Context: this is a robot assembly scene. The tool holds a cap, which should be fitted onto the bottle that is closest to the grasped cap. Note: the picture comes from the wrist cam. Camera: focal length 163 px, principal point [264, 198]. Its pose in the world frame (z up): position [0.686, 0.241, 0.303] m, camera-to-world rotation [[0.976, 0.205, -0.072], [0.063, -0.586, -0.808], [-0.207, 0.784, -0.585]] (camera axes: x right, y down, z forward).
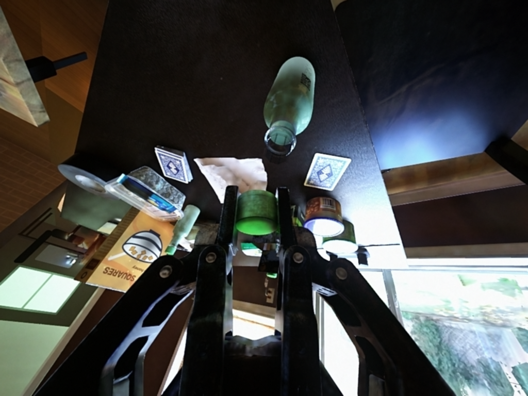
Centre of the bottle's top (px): [276, 155]
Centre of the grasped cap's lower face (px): [257, 201]
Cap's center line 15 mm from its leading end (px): [256, 222]
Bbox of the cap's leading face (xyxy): [237, 189, 277, 211]
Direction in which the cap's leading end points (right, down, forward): [0.01, -0.83, 0.56]
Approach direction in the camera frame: [0.21, -0.78, 0.59]
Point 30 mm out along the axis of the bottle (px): [268, 184]
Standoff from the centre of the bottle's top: 0.040 m
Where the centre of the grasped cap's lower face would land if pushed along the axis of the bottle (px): [269, 161]
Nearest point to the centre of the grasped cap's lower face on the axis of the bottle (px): [265, 196]

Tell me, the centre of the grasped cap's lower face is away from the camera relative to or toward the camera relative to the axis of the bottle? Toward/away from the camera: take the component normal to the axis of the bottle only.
Away

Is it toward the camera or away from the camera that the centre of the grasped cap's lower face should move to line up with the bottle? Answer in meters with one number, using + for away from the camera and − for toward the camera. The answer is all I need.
-0.007

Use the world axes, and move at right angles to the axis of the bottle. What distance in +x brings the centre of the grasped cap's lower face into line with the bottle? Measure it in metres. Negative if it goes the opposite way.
0.005

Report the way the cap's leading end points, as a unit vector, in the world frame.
[-0.20, 0.03, -0.98]

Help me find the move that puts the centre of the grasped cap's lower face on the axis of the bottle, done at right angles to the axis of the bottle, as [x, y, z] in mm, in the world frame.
[4.8, 6.9, 0.0]

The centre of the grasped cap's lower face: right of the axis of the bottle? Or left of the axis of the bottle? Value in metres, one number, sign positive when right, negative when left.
-0.004

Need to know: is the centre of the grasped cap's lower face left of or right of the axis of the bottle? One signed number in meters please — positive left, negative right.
0.004

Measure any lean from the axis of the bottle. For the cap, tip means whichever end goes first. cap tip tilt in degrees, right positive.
-11.7
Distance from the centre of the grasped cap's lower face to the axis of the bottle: 0.008 m
